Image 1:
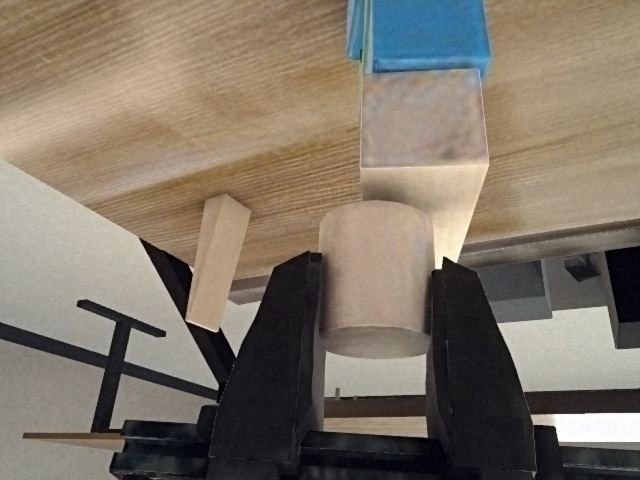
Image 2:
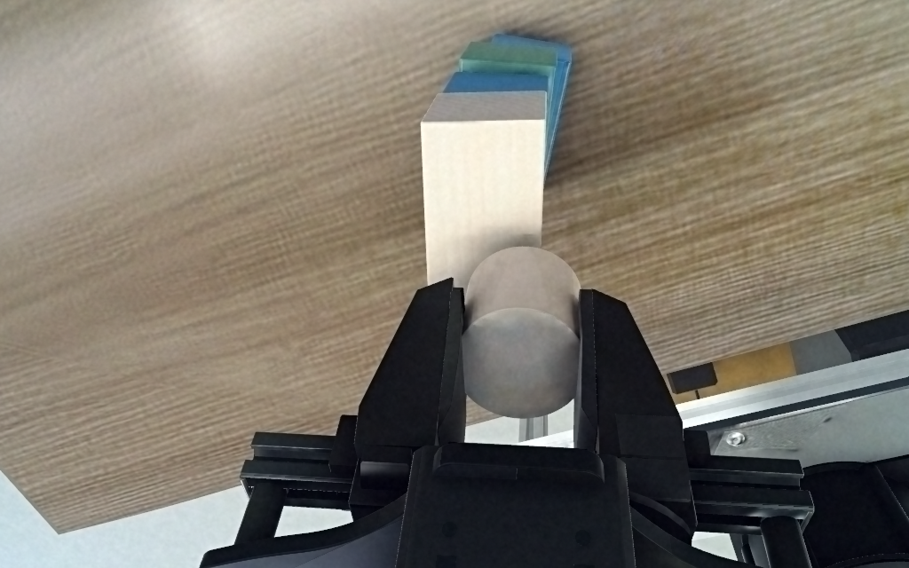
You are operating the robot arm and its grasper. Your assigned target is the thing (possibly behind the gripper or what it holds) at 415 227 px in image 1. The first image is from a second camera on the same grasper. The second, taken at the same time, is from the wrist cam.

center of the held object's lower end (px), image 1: [375, 228]
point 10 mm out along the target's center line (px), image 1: [416, 260]
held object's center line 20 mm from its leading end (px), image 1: [375, 303]
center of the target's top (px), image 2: [482, 238]
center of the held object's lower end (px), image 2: [523, 297]
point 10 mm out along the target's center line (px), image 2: [479, 255]
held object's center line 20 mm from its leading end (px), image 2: [521, 340]
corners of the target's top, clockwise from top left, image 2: [419, 118], [546, 120], [537, 341], [428, 336]
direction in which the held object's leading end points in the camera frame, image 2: [0.12, -0.47, 0.87]
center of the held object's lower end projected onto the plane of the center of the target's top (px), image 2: [524, 284]
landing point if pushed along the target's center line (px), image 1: [376, 204]
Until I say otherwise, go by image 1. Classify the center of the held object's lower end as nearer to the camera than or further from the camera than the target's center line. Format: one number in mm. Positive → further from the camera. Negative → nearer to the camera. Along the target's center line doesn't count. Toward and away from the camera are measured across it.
-13.1
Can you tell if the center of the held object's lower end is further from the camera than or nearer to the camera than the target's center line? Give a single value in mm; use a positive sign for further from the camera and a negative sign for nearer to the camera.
-13.1
